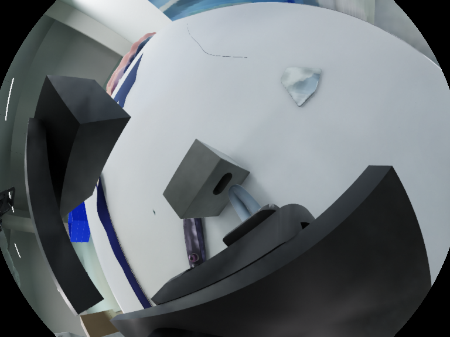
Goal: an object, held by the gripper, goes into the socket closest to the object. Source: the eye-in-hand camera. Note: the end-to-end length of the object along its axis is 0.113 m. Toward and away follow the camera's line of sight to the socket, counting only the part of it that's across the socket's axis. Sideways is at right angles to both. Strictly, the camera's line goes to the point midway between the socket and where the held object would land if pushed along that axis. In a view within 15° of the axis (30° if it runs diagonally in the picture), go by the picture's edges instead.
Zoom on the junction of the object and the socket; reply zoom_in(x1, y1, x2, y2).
zoom_in(180, 120, 280, 220)
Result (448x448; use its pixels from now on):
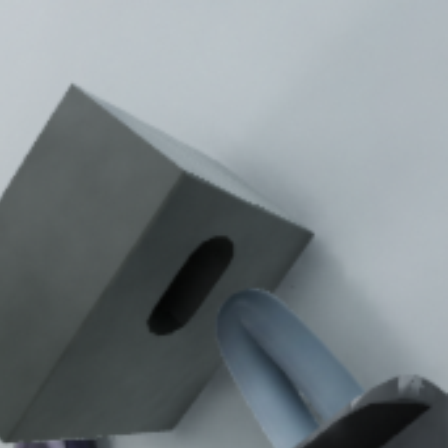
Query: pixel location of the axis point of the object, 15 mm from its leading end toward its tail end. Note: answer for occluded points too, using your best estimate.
[274, 358]
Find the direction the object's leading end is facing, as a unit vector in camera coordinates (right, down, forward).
[-0.52, -0.69, 0.50]
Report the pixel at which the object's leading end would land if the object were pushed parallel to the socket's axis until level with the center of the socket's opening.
[203, 274]
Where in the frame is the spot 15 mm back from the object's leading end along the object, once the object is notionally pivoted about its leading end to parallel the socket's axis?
[286, 346]
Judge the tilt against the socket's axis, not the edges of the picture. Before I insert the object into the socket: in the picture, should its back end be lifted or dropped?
Lifted
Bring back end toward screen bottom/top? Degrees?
Toward screen top, 12°
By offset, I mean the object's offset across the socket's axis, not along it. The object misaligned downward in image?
No
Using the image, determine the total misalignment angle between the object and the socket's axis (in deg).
12
